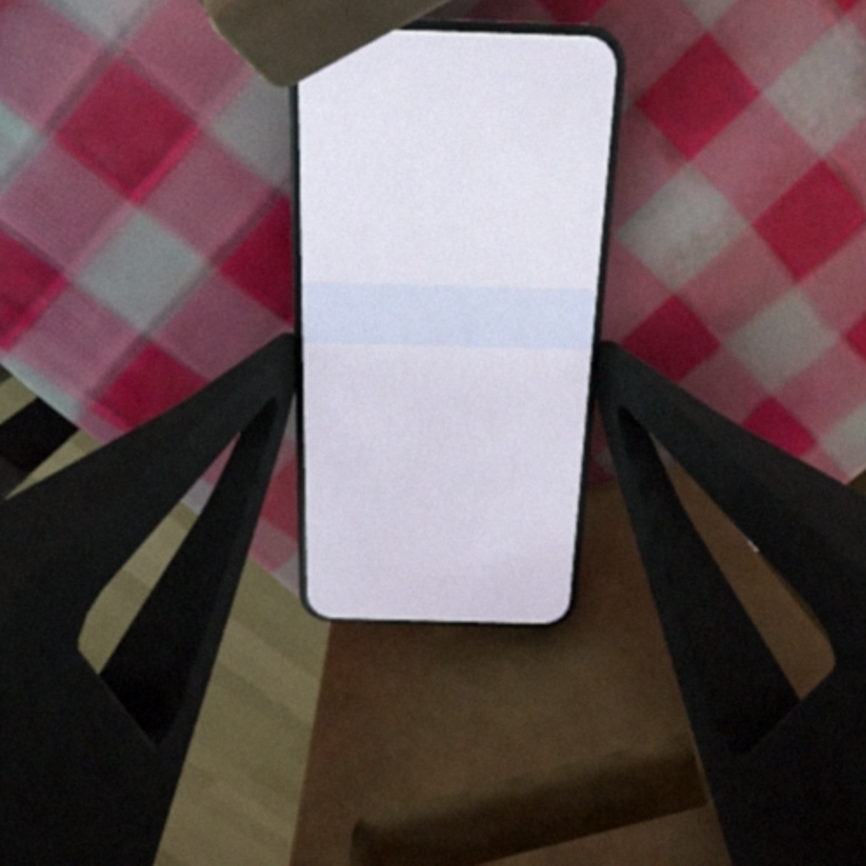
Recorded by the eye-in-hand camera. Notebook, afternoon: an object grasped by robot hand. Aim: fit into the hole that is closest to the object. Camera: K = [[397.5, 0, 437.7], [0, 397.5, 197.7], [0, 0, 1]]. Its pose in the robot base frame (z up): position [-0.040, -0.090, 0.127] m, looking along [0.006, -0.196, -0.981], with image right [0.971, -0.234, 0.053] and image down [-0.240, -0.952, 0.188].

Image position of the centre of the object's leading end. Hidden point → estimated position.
(437, 612)
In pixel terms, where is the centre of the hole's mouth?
(529, 810)
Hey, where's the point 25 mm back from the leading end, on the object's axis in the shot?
(440, 537)
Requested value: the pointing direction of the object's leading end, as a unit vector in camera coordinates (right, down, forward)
[-0.03, 0.99, 0.14]
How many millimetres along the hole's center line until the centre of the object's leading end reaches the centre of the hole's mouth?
10 mm
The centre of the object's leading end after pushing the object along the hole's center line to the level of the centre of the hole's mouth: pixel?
(445, 639)
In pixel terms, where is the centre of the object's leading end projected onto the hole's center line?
(519, 778)
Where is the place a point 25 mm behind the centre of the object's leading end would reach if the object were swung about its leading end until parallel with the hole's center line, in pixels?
(416, 545)
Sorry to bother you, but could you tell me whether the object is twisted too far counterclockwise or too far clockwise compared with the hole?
Clockwise
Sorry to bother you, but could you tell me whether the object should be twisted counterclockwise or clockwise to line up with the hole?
Counterclockwise
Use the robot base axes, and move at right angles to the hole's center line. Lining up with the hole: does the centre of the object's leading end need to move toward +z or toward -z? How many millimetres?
32 mm +z
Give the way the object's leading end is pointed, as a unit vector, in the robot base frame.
[-0.27, -0.96, 0.05]
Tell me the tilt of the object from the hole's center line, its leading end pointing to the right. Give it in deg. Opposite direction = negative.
-15.7
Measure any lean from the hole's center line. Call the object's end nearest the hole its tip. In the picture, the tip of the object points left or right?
left
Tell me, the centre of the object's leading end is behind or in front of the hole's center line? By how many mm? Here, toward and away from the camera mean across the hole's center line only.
35 mm behind
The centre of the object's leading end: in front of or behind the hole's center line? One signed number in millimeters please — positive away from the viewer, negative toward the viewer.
35
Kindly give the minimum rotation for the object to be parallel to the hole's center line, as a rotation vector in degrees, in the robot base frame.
[3, 0, 15]
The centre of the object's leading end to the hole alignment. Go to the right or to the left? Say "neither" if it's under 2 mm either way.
right
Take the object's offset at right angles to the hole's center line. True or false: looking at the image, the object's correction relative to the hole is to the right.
True
